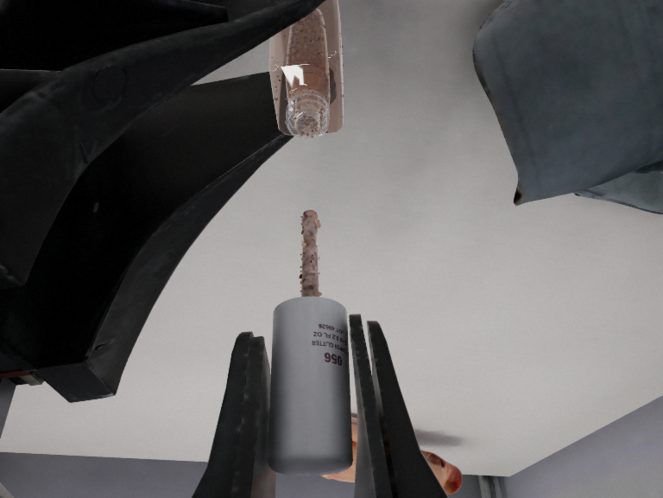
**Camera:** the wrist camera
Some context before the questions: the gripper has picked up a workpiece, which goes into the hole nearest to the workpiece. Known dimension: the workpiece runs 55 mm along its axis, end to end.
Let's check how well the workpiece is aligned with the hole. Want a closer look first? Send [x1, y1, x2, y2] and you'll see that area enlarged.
[100, 20, 490, 410]
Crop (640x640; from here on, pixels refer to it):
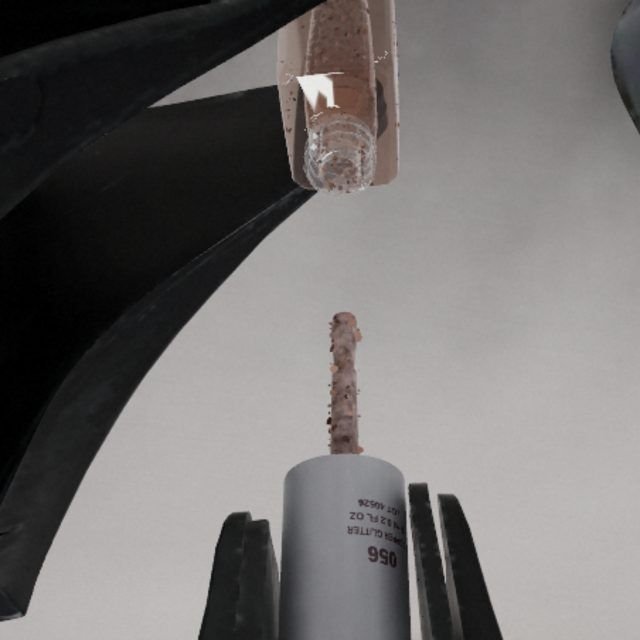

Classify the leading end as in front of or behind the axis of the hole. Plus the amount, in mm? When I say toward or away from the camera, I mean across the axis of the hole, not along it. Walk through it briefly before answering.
Leading end at x=344, y=314, hole at x=340, y=175
Gap along the axis ≈ 34.6 mm
Pushed straight in, it lands at x=343, y=148
Its miss has a component of 26.5 px toward the viewer
Scale that way ≈ 4.89 px/mm
Offset = 26.5 / 4.89 = 5.4 mm
Answer: In front, 5.4 mm

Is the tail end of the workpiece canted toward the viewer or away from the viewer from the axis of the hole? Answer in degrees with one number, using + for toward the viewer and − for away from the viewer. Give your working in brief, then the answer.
Leading end at x=344, y=314
30 mm back along its center line: x=345, y=518
If it were straight, that would be at x=346, y=510
The difference has a component of 8.0 px away from the viewer
At about 4.08 px/mm, that's 8.0 / 4.08 = 2.0 mm
Its tail end leans asin(2.0 / 30) = 4° that way, so its leading end points toward the viewer
Answer: -4

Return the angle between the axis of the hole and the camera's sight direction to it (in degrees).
41°

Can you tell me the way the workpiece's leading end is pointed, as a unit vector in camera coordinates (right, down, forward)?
[-0.02, -0.84, 0.54]

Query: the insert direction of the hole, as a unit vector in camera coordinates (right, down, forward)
[-0.03, -0.80, 0.60]
